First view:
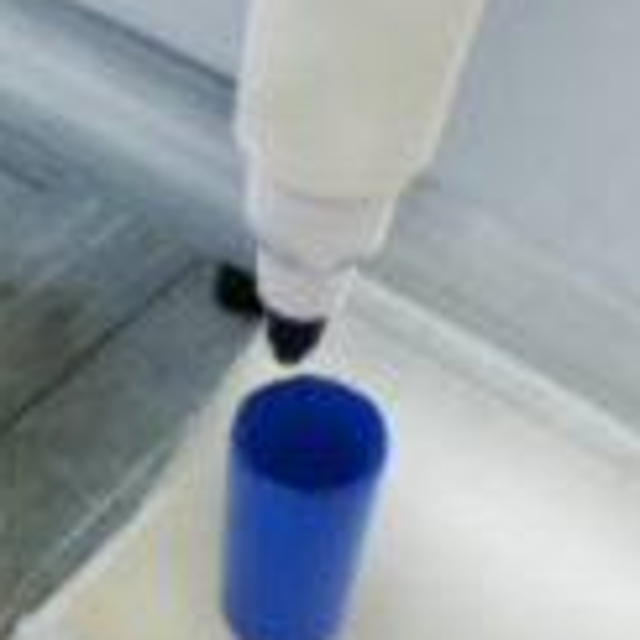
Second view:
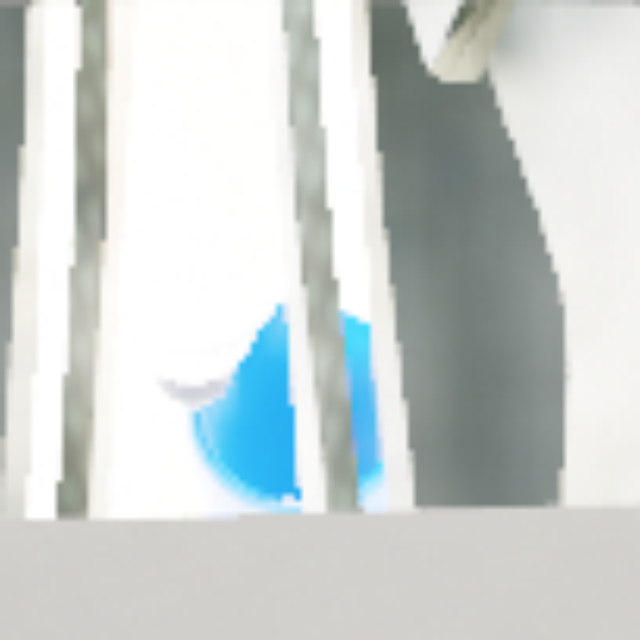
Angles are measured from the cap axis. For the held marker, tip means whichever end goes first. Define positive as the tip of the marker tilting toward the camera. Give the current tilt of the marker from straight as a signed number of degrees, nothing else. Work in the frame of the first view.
-3

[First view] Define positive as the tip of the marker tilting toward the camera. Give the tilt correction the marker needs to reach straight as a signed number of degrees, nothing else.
3

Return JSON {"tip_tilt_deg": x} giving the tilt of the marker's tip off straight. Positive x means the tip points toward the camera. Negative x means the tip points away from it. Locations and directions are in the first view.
{"tip_tilt_deg": -3}

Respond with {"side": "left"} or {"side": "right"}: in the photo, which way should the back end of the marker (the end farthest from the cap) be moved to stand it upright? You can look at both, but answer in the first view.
{"side": "left"}

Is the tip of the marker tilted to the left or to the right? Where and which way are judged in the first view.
The tip is tilted to the left.

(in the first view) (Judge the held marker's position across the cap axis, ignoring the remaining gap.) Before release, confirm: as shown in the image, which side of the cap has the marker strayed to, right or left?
Left

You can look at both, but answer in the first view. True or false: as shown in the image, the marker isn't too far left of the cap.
False

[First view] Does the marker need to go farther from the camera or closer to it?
Closer to the camera, by 4.4 mm.

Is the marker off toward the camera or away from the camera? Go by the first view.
away from the camera
